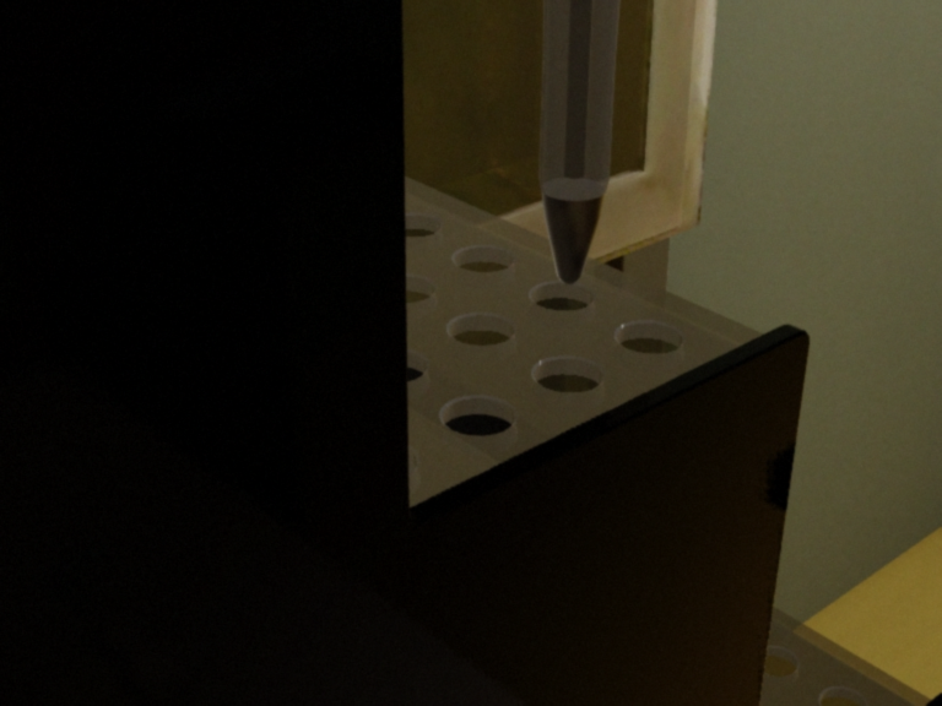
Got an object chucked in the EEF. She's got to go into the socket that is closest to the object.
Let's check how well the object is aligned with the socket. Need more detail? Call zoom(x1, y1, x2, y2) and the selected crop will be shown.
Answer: zoom(340, 0, 800, 460)
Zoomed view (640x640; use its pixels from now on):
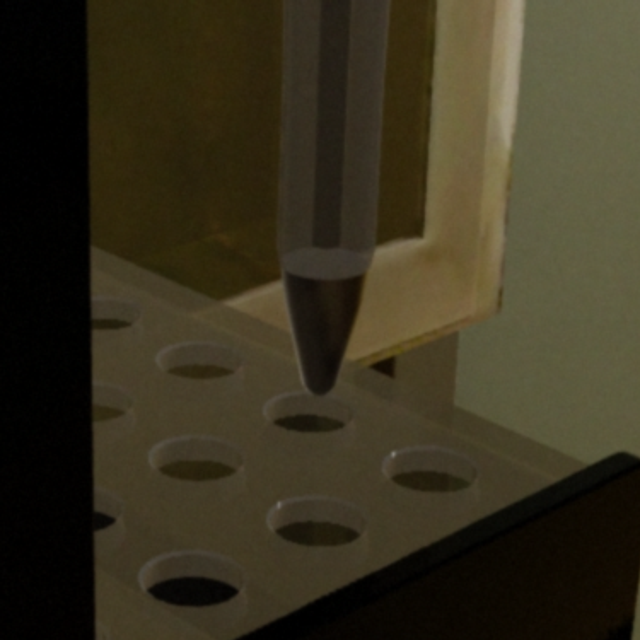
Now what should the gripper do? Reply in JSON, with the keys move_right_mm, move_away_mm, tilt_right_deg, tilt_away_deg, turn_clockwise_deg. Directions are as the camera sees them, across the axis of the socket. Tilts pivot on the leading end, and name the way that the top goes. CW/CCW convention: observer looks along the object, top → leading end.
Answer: {"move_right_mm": 0.4, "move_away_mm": -0.5, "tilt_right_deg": -1, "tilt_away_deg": -2, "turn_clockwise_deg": 0}
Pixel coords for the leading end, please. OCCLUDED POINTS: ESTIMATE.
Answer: [319, 391]
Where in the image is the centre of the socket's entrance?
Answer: [318, 521]
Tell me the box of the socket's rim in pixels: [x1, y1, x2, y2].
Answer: [270, 497, 366, 545]
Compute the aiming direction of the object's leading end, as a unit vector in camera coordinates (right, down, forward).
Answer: [-0.01, 0.89, 0.46]
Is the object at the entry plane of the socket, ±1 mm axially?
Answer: No
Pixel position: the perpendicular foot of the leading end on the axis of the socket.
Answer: [322, 393]
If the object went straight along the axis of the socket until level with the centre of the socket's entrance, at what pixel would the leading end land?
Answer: [315, 518]
